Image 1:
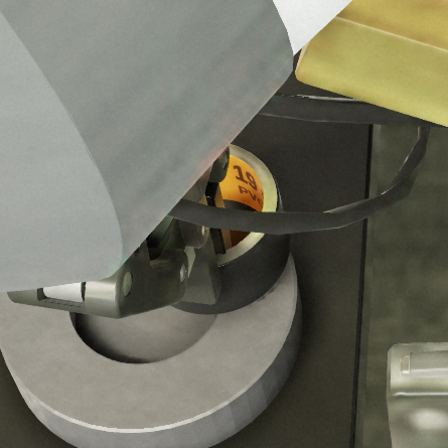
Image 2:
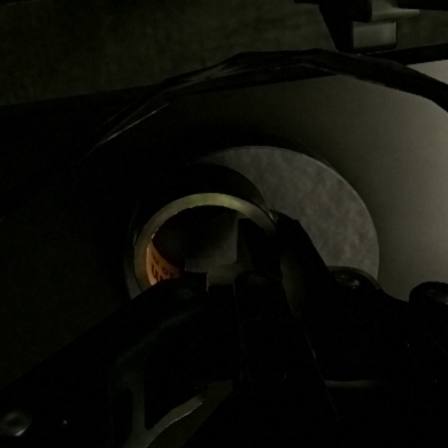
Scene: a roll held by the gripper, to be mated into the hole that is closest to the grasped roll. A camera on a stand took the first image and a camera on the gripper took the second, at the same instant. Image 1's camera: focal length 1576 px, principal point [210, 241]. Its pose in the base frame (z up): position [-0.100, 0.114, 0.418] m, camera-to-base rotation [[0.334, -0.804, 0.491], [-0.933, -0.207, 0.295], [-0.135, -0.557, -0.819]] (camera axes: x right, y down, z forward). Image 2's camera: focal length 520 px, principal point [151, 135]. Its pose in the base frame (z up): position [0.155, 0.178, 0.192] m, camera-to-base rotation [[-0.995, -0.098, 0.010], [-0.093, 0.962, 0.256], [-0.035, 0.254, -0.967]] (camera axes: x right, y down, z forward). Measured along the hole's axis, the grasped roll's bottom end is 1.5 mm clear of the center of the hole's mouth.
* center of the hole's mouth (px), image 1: [144, 294]
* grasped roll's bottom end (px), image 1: [214, 250]
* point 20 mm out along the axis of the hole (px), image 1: [133, 258]
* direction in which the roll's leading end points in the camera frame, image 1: [0.16, 0.56, 0.81]
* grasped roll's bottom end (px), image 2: [201, 224]
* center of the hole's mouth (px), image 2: [250, 268]
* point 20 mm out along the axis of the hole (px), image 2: [259, 298]
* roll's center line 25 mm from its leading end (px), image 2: [206, 260]
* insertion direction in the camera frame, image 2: [0.03, -0.25, 0.97]
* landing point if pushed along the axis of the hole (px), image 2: [201, 223]
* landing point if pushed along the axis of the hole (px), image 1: [214, 253]

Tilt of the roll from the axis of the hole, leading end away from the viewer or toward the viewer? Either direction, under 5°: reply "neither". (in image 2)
neither

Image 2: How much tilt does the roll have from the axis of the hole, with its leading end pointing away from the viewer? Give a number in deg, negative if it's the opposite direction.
-1

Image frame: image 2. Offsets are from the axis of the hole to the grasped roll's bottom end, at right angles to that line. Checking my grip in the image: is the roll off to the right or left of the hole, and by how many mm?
Left, 13.6 mm

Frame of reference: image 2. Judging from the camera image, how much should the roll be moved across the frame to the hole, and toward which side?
13.6 mm toward the right

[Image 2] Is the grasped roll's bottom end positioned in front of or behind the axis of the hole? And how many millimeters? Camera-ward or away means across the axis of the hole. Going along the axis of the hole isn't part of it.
in front, 21.4 mm

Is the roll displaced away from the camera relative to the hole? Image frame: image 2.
No

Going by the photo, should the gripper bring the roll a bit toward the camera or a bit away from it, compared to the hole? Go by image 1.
A bit toward the camera, 7.8 mm.

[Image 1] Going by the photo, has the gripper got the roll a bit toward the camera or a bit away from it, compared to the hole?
A bit away from the camera, 7.8 mm.
